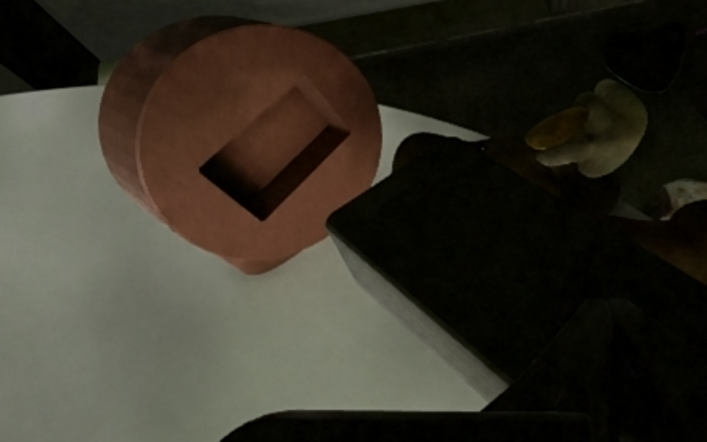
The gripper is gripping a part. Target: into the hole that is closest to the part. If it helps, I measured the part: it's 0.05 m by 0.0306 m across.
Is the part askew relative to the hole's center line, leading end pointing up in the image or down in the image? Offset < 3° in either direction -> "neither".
Up
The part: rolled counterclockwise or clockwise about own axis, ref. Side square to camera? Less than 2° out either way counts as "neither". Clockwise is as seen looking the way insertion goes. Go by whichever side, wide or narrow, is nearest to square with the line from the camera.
Clockwise
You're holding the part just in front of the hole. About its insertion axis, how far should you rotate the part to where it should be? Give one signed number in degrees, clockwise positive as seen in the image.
-12°
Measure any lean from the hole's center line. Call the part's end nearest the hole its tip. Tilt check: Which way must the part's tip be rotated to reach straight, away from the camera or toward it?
The tip must be rotated 5° away from the camera.
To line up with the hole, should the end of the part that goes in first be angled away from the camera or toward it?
away
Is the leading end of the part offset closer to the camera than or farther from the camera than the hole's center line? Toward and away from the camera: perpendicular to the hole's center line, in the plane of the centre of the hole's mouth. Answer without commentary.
Farther
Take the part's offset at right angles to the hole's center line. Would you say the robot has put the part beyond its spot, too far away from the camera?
Yes
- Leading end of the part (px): [402, 205]
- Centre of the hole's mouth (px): [283, 149]
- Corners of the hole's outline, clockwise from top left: [196, 170], [304, 74], [352, 132], [262, 222]
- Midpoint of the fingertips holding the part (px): [603, 321]
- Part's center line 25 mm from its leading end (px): [454, 243]
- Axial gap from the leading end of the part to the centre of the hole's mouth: 65 mm
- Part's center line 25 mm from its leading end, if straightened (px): [456, 229]
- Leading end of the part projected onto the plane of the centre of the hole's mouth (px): [293, 158]
